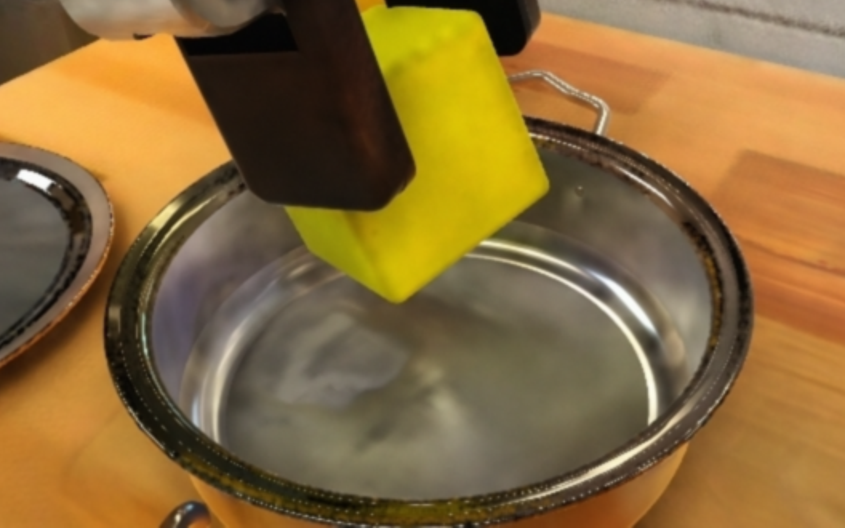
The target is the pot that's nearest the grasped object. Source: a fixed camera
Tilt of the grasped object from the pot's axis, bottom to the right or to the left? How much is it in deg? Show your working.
Bottom at (427, 224)
10 mm back along its center line: (400, 170)
If it were straight, that would be at (424, 169)
The difference has a component of 24.4 px to the left
At about 6.91 px/mm, that's 24.4 / 6.91 = 3.5 mm
Its tail end leans asin(3.5 / 10) = 20° that way, so its bottom points to the right
Answer: 20 degrees right
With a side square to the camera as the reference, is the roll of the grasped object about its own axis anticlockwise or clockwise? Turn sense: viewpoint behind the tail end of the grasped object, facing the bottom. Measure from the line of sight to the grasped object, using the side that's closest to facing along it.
Anticlockwise
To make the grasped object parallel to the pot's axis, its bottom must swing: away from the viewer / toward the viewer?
Away
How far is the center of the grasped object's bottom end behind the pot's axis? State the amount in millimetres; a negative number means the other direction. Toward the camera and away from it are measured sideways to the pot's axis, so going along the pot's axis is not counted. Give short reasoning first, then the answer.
Bottom at (427, 224), pot at (432, 260)
Gap along the axis ≈ 10.0 mm
Pushed straight in, it lands at (430, 276)
Its miss has a component of 15.8 px toward the viewer
Scale that way ≈ 3.94 px/mm
Offset = 15.8 / 3.94 = 4.0 mm
Answer: -4.0
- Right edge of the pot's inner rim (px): (728, 244)
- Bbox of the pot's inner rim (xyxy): [119, 113, 740, 515]
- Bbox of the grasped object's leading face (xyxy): [310, 157, 556, 311]
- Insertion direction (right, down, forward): [0.01, 0.82, 0.57]
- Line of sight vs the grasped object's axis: 63 degrees
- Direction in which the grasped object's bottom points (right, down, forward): [0.37, 0.81, 0.46]
